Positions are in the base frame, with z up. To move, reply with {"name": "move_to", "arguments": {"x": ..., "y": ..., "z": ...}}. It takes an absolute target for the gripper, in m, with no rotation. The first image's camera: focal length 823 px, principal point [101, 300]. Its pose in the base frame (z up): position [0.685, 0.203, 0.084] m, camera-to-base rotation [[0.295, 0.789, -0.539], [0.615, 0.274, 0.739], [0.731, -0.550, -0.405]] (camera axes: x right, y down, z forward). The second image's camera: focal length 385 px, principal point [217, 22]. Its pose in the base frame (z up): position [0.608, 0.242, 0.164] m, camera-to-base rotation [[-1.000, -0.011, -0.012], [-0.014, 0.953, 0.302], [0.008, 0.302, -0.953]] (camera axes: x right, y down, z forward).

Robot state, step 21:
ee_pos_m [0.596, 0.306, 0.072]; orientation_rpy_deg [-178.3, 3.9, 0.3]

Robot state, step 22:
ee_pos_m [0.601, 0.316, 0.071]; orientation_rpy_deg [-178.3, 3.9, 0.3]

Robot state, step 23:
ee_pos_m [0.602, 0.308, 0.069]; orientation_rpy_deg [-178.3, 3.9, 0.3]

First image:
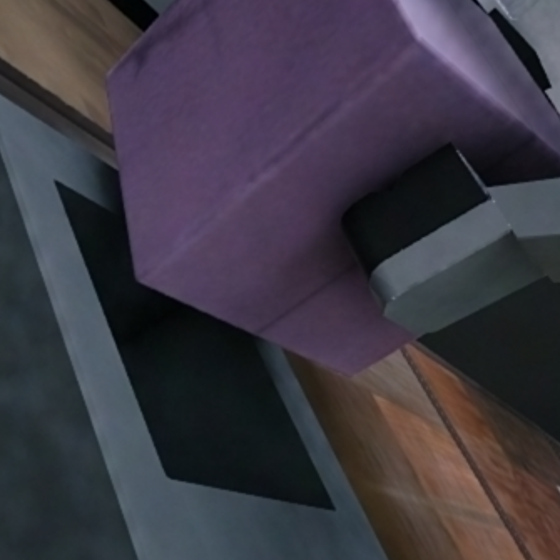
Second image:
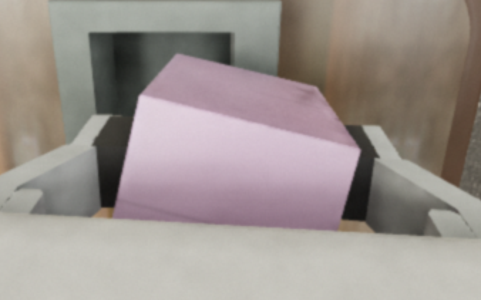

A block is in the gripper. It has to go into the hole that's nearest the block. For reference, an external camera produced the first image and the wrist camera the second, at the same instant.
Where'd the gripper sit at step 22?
[0.601, 0.316, 0.071]
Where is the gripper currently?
[0.602, 0.308, 0.069]
